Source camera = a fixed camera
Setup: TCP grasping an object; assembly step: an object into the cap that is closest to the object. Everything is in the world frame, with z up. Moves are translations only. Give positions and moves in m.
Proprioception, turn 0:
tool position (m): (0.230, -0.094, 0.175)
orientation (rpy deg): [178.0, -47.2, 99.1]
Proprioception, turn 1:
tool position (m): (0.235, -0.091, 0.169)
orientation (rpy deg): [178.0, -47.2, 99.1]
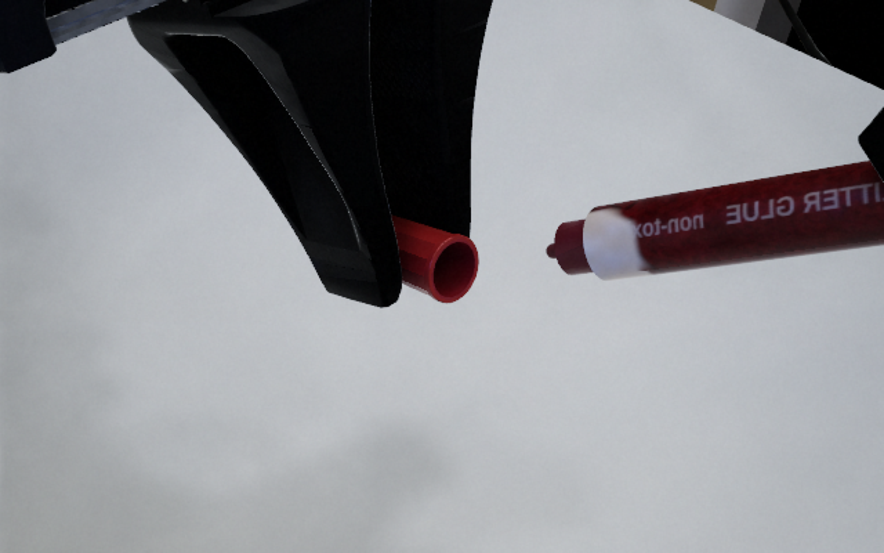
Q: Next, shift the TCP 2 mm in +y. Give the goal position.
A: (0.235, -0.089, 0.169)
